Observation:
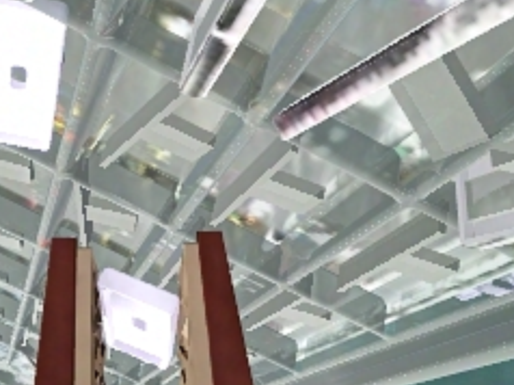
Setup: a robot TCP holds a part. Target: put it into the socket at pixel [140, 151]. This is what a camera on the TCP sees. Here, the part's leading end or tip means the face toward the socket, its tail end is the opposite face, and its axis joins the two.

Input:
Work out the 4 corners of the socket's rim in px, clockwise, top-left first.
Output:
[99, 45], [246, 122], [170, 226], [62, 172]
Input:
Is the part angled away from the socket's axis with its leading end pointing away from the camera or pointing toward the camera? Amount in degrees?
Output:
1.8 deg toward
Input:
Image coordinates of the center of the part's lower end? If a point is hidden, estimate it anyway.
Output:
[143, 315]
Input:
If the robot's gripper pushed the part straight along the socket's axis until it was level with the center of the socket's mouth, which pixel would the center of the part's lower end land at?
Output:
[184, 224]
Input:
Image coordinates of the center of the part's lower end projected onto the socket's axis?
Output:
[90, 250]
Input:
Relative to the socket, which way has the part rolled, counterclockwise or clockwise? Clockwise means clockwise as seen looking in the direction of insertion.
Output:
counterclockwise
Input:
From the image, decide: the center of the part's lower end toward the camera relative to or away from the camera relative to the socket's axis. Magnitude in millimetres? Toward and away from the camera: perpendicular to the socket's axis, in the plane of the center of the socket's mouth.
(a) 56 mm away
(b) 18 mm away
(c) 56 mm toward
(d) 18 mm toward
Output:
b
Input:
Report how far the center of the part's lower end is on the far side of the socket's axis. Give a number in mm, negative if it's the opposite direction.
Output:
18
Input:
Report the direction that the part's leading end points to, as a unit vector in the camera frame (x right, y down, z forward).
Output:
[0.38, -0.84, 0.38]
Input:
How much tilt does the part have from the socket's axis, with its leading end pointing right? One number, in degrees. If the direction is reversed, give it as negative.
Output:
0.0
